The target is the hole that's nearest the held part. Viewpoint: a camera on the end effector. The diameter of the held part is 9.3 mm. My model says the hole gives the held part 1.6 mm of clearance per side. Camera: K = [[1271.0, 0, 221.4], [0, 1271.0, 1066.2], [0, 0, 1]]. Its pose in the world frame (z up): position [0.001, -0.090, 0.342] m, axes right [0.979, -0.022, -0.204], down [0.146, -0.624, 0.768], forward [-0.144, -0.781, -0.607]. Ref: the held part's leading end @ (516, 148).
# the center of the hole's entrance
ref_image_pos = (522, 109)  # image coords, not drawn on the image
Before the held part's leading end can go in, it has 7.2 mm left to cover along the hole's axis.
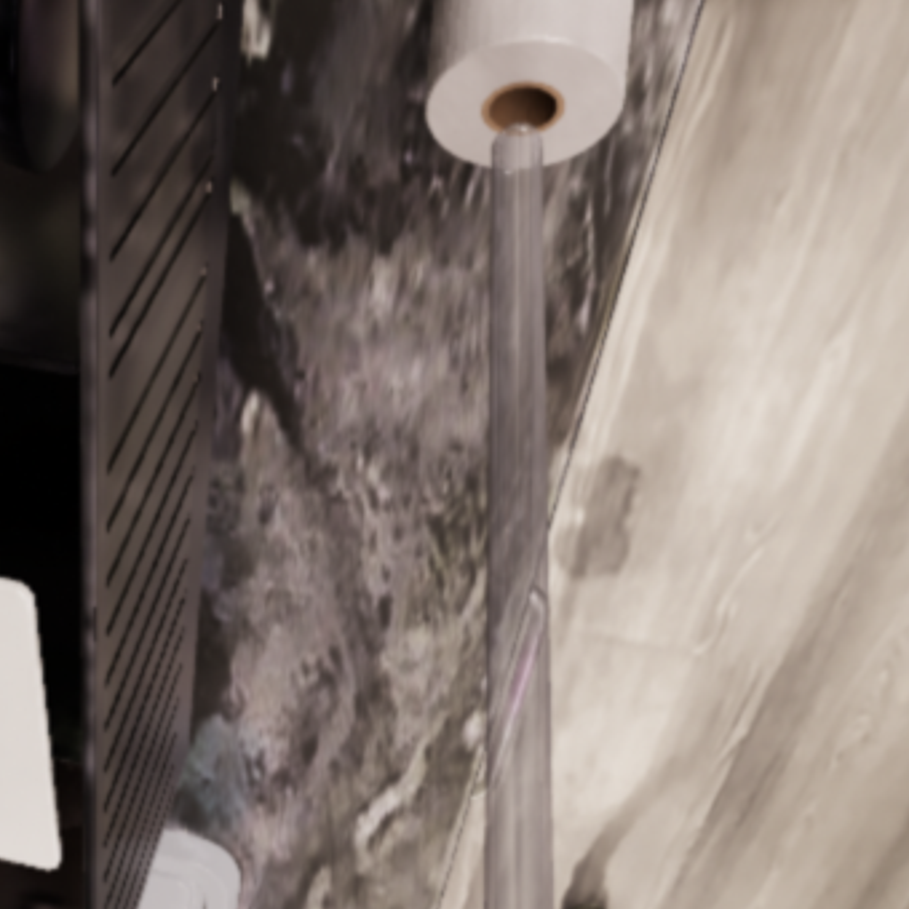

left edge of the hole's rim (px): (488, 111)
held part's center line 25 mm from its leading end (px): (516, 238)
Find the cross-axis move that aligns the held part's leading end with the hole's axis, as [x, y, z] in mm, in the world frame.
[0.5, -0.3, -0.3]
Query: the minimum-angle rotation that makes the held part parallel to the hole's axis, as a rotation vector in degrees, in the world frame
[27, -1, -3]
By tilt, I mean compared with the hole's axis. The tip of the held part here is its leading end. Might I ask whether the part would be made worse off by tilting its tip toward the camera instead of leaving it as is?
No
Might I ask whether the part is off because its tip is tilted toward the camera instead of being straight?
No
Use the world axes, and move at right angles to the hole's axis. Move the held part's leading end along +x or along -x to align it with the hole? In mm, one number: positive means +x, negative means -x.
0.5
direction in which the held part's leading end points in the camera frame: [0.09, -0.92, 0.39]
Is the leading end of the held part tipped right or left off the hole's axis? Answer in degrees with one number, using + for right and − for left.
-3
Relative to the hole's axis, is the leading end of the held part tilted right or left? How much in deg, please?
3° left
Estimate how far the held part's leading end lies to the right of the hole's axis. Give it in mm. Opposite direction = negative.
-0.5
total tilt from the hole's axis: 28°
